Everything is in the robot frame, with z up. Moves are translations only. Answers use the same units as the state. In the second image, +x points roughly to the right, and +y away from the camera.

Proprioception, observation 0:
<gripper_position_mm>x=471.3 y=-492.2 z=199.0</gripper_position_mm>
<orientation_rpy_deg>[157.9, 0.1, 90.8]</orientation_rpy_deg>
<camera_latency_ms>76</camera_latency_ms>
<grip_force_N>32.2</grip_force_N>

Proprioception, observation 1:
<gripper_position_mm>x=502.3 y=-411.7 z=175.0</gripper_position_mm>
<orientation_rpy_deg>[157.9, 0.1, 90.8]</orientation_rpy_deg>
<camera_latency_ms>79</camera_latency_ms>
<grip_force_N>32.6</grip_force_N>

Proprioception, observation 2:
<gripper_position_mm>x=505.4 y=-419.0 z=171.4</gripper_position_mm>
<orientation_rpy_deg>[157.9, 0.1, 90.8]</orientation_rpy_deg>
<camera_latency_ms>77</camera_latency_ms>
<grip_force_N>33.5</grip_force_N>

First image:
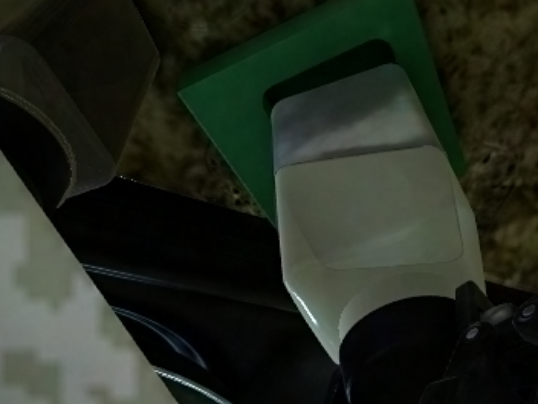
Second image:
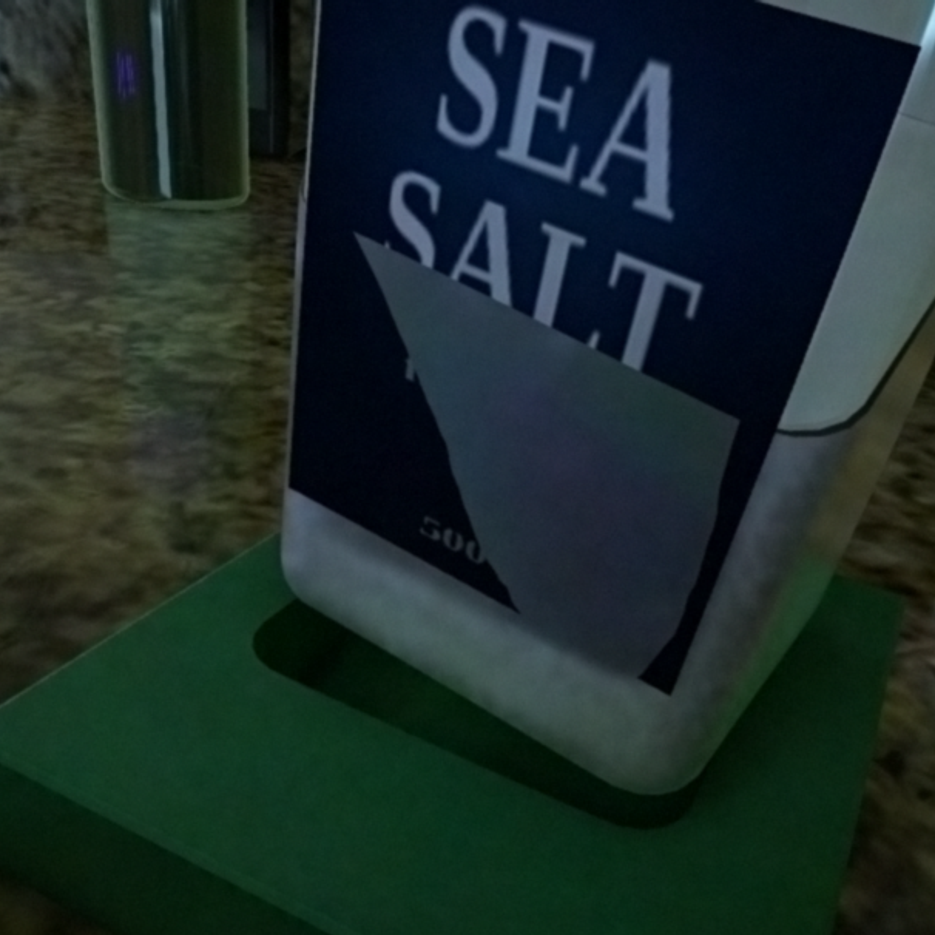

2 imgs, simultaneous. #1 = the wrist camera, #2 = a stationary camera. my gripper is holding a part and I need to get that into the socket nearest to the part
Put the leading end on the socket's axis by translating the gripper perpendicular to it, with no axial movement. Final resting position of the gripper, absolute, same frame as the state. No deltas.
x=501.1 y=-417.4 z=171.4
